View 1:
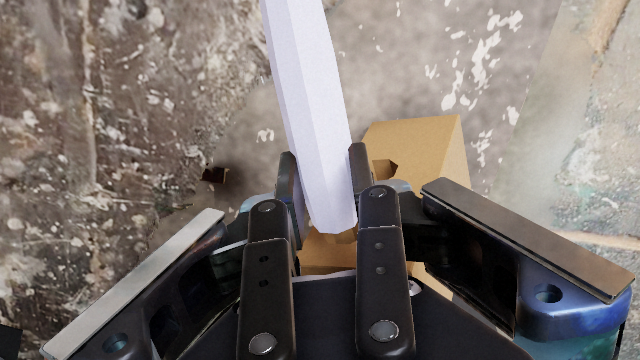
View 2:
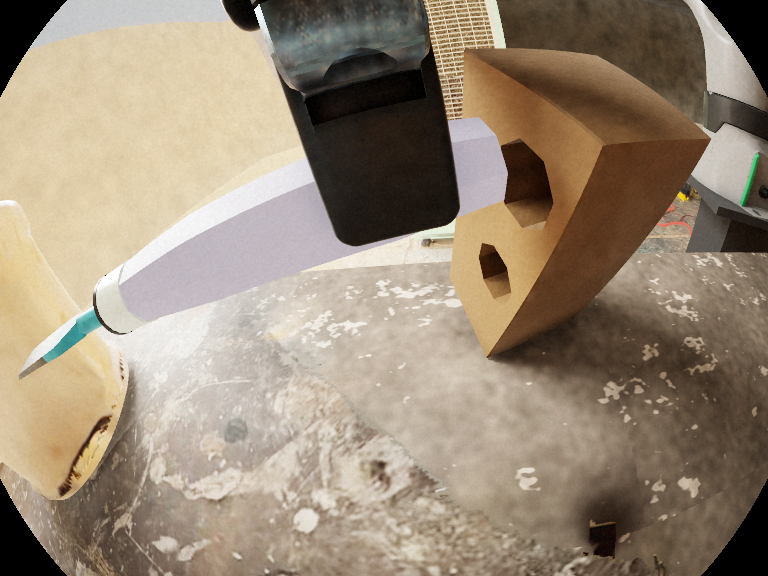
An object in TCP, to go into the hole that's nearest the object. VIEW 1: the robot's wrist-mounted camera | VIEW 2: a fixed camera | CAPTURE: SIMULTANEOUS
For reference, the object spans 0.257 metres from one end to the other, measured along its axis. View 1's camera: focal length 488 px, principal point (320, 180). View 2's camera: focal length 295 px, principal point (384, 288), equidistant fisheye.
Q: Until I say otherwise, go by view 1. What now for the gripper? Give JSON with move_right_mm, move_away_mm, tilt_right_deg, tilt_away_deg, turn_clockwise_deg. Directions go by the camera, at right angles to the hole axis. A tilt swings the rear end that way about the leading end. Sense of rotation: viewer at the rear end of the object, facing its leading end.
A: {"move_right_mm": 3.7, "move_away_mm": 8.9, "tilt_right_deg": -6, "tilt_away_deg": -2, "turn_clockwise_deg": 0}
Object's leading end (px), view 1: (336, 220)
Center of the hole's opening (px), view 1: (347, 226)
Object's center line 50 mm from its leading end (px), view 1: (312, 107)
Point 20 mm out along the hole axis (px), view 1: (335, 189)
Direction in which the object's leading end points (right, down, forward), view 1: [0.19, 0.86, 0.46]
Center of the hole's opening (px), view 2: (521, 185)
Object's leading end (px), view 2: (486, 160)
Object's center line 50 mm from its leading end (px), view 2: (271, 228)
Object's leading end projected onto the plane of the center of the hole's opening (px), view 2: (526, 152)
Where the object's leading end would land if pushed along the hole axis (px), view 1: (343, 240)
